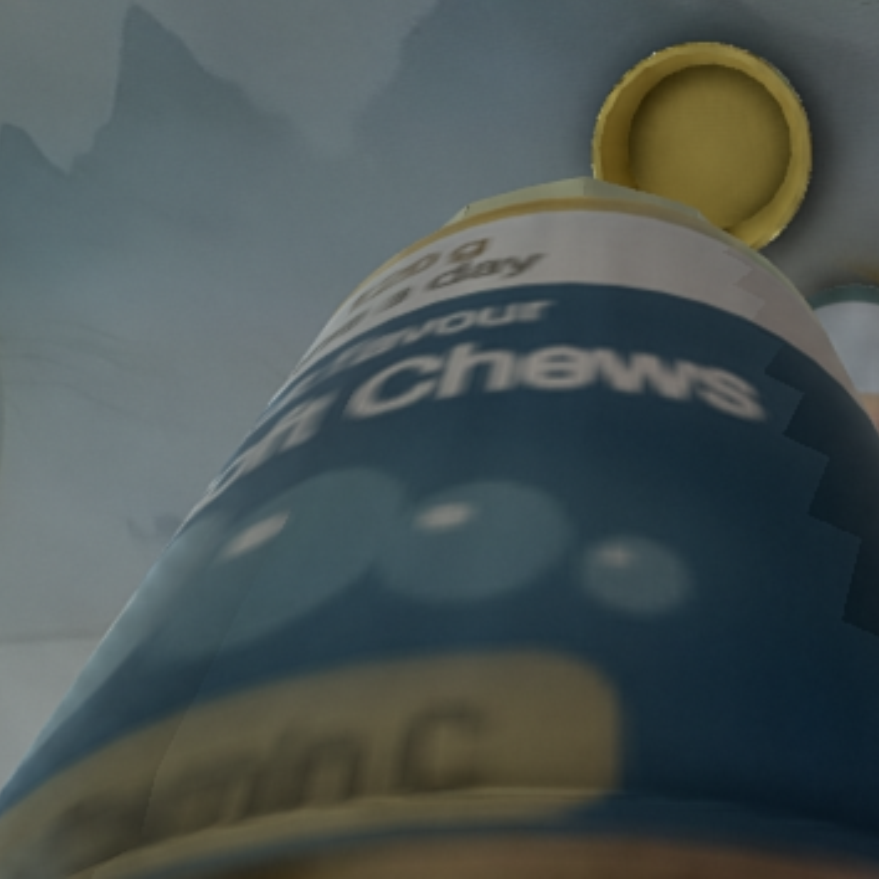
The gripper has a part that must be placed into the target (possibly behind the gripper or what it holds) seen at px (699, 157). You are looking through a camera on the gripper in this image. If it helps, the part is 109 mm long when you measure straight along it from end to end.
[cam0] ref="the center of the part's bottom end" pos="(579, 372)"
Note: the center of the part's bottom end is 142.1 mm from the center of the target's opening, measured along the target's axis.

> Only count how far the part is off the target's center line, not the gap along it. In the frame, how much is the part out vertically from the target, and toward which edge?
9.4 mm, toward the bottom edge

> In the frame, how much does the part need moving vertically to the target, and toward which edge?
9.4 mm, toward the top edge

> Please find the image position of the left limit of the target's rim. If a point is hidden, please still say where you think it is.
(599, 154)

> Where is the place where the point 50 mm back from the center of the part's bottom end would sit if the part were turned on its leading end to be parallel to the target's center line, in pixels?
(428, 587)

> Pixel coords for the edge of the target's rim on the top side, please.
(700, 51)

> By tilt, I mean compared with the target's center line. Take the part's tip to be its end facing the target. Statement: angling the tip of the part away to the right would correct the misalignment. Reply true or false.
true

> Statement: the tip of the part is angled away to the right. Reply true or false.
false

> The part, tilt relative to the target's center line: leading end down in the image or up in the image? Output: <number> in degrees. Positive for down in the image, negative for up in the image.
-6

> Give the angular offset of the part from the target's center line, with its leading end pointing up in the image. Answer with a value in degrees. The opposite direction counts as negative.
6

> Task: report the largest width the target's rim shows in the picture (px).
205 px

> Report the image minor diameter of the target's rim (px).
199 px

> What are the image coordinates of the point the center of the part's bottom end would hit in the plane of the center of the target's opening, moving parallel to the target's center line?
(707, 191)

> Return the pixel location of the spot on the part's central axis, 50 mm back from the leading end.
(570, 649)

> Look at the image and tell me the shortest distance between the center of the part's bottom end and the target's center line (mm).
9.7 mm
